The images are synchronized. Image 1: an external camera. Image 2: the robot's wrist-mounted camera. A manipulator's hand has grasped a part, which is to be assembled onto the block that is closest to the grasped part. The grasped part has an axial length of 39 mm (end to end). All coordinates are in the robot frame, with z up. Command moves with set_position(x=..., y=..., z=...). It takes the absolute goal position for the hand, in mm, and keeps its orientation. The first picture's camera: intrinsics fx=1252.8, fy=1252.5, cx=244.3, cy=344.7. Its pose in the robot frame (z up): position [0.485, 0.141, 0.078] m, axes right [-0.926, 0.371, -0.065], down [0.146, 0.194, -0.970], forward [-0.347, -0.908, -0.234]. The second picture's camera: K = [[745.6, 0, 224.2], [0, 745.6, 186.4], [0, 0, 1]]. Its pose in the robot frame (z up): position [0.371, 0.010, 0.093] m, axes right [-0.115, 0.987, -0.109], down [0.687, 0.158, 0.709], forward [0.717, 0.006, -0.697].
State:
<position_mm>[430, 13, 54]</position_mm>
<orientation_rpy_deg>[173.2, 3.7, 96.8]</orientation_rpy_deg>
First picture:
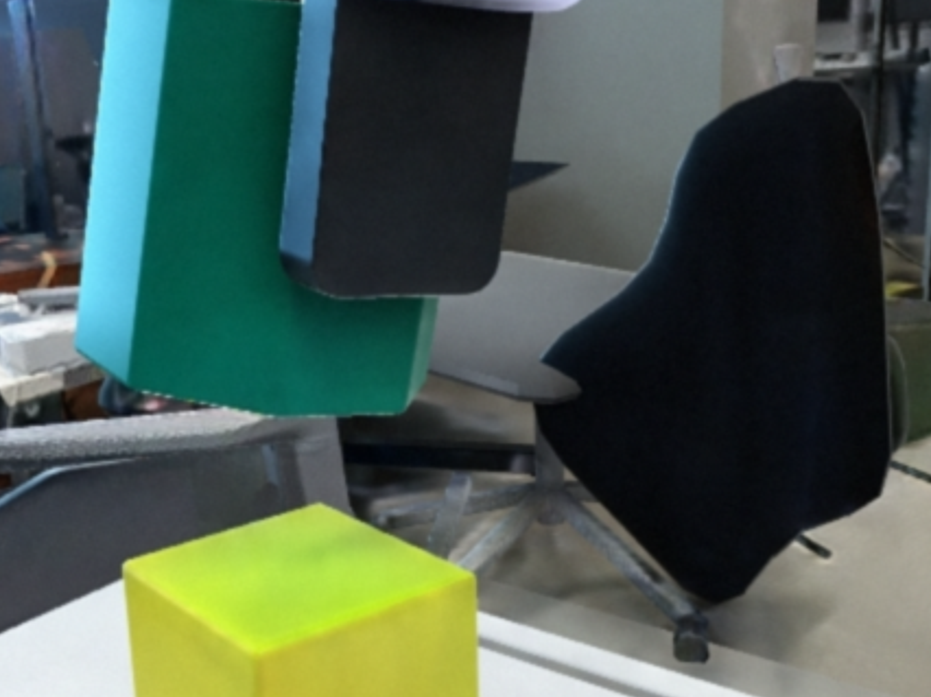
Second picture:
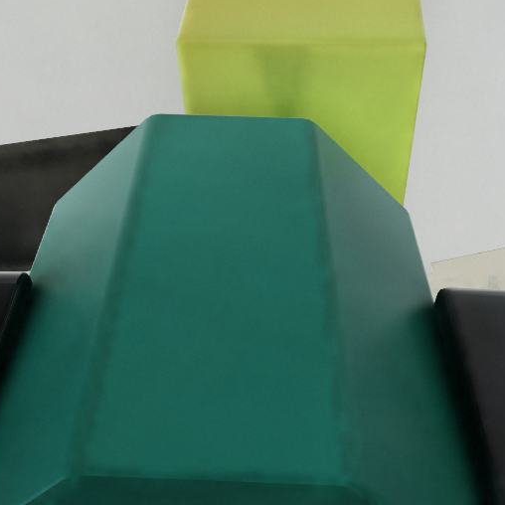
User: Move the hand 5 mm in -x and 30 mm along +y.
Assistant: set_position(x=425, y=43, z=54)
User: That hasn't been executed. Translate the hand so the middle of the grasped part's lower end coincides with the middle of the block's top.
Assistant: set_position(x=429, y=19, z=32)
